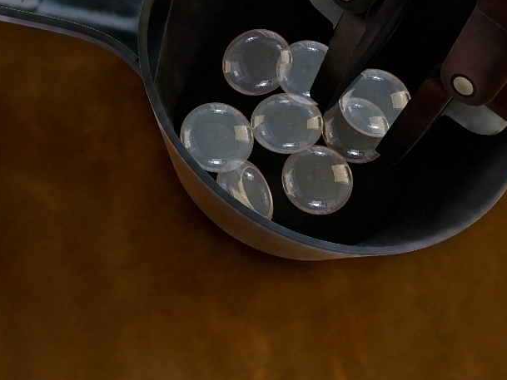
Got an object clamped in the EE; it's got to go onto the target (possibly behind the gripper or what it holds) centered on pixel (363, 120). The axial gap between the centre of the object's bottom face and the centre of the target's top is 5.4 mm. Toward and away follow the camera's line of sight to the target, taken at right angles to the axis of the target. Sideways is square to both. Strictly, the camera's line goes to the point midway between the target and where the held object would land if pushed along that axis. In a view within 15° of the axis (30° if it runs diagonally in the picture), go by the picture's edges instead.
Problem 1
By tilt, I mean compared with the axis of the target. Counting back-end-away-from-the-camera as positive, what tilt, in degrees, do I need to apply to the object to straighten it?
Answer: -3 degrees

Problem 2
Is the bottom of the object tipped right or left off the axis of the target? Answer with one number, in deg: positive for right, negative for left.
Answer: 4

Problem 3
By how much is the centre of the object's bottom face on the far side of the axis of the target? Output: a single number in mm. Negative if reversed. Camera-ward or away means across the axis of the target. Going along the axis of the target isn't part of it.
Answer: 0.5
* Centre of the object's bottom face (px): (371, 109)
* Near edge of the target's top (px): (351, 135)
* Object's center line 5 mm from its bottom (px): (377, 99)
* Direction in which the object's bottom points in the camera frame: [-0.21, 0.39, 0.90]
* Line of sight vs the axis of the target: 34 deg
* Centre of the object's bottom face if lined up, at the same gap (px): (370, 111)
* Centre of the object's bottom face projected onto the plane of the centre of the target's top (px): (363, 119)
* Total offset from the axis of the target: 0.5 mm
